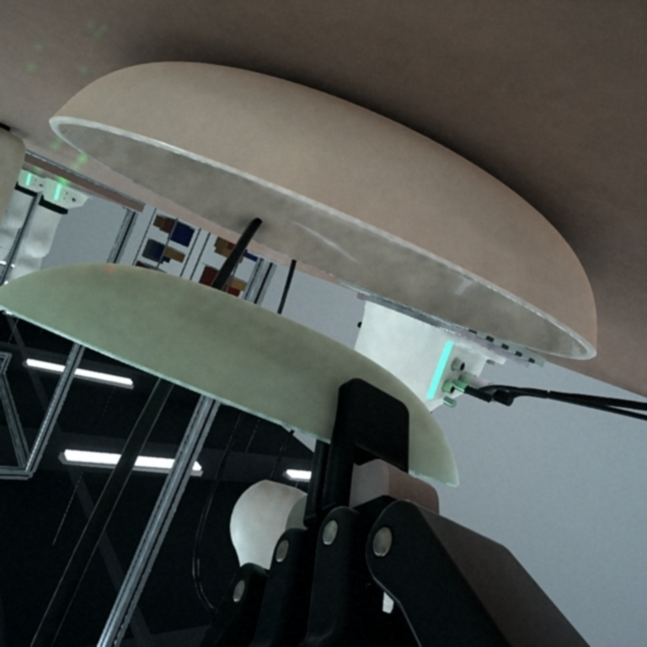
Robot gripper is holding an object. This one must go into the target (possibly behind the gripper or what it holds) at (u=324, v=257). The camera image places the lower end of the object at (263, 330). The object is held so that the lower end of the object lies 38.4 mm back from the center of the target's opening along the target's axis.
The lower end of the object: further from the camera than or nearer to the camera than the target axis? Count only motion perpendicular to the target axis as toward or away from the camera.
Further
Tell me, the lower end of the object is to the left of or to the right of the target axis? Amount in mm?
12 mm left
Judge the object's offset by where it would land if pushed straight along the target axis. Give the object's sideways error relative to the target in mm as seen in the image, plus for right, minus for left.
-12 mm
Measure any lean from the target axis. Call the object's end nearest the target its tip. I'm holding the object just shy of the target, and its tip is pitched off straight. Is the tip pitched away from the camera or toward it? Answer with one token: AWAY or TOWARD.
AWAY
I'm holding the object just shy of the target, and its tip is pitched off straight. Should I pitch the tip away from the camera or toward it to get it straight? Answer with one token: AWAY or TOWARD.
TOWARD
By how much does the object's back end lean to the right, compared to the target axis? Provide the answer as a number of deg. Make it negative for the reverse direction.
0
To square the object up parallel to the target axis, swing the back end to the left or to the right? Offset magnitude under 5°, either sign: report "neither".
neither
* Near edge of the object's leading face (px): (267, 306)
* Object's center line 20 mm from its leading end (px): (246, 371)
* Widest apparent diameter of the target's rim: 574 px
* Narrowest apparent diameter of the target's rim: 56 px
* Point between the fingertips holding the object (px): (367, 402)
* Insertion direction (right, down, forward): [0.39, -0.92, -0.04]
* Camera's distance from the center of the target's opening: 19.2 cm
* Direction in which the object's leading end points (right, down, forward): [0.37, -0.91, 0.17]
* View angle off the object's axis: 84°
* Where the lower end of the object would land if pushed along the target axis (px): (296, 251)
